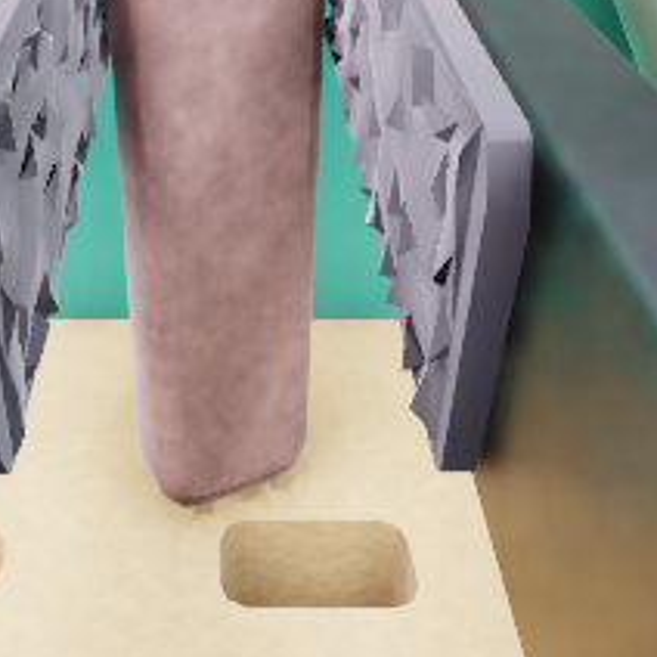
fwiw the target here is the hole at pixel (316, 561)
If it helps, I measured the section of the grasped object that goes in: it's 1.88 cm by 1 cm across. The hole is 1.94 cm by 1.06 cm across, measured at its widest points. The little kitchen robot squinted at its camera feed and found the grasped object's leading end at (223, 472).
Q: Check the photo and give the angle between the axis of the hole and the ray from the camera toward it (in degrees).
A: 44.9°
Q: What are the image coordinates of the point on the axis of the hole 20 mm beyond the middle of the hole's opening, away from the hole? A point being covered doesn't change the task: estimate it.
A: (320, 389)
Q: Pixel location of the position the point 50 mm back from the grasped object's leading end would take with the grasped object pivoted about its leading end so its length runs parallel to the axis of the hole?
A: (220, 49)
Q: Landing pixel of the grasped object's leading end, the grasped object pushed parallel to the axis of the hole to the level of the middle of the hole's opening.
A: (223, 474)
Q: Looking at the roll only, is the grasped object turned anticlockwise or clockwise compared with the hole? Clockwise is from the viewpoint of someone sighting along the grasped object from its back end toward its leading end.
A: anticlockwise
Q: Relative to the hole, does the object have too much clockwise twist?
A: No.
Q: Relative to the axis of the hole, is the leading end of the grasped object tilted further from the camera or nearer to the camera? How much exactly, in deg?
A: further, 0.5°
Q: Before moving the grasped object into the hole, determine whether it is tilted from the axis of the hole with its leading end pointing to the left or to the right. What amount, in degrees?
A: left, 0.1°
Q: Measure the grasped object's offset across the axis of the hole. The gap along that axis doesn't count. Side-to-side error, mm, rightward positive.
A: -10 mm
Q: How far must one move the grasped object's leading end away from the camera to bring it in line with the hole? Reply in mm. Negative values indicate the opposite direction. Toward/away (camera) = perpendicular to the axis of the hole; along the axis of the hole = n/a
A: -11
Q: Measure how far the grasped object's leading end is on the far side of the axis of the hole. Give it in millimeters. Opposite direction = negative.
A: 11
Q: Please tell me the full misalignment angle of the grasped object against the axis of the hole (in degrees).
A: 0.5°
